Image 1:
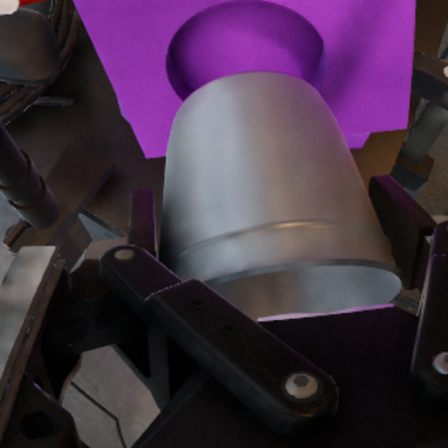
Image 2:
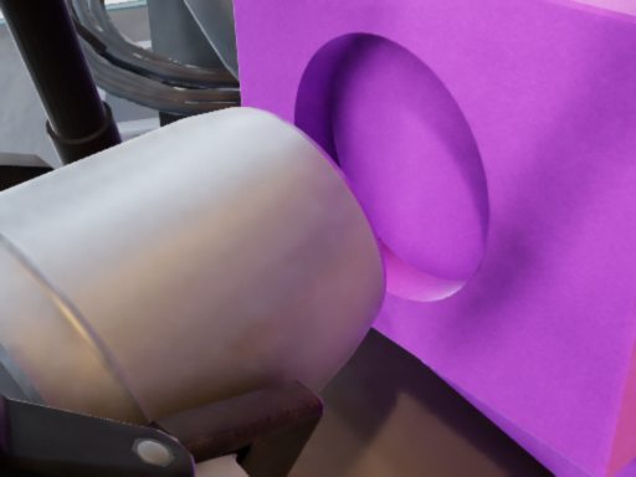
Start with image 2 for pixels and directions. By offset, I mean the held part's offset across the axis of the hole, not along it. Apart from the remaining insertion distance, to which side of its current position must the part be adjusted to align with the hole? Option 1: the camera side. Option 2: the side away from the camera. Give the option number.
1
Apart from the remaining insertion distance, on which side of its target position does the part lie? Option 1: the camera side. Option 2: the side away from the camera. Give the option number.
2
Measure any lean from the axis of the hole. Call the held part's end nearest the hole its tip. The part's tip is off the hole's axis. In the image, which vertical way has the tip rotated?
Up
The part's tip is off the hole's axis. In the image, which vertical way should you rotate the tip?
Down
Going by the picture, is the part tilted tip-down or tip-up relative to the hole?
tip-up
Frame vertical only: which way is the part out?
Toward the bottom
